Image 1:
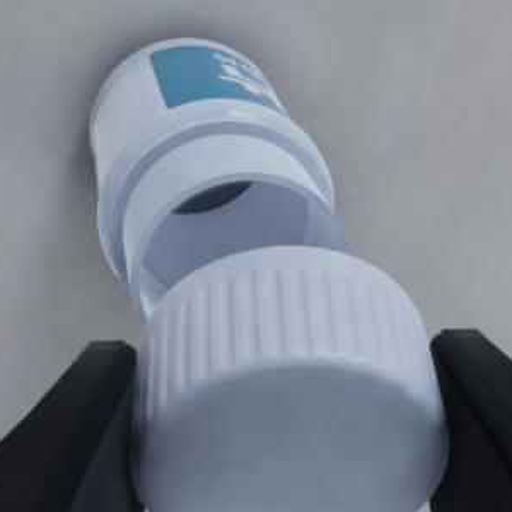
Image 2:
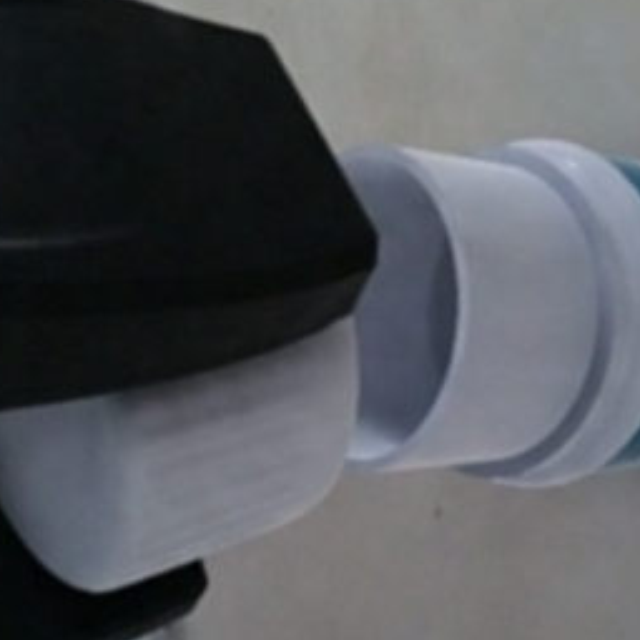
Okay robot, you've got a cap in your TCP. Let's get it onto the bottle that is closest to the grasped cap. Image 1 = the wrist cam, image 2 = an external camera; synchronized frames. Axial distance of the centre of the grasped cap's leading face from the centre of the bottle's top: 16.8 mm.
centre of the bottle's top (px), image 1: (243, 277)
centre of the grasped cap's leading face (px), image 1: (282, 355)
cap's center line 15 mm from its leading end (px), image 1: (291, 450)
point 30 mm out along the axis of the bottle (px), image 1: (288, 394)
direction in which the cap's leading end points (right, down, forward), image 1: [-0.09, -0.60, 0.80]
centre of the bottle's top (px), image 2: (354, 307)
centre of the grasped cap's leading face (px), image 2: (212, 310)
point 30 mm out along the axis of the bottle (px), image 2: (43, 285)
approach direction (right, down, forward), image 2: [0.81, 0.17, 0.56]
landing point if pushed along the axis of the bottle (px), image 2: (377, 318)
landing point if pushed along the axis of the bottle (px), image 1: (258, 295)

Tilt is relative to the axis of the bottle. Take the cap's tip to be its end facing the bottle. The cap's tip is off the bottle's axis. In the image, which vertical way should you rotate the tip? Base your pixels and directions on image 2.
Down

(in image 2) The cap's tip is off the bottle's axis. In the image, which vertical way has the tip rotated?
Up

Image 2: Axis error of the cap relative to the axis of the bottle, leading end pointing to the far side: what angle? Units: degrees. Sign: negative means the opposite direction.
3

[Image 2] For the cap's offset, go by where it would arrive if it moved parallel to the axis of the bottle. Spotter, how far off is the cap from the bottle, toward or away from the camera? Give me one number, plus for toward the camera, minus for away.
+3.6 mm

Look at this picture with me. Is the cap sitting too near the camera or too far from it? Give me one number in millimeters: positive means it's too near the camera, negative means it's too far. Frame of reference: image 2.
+3.6 mm
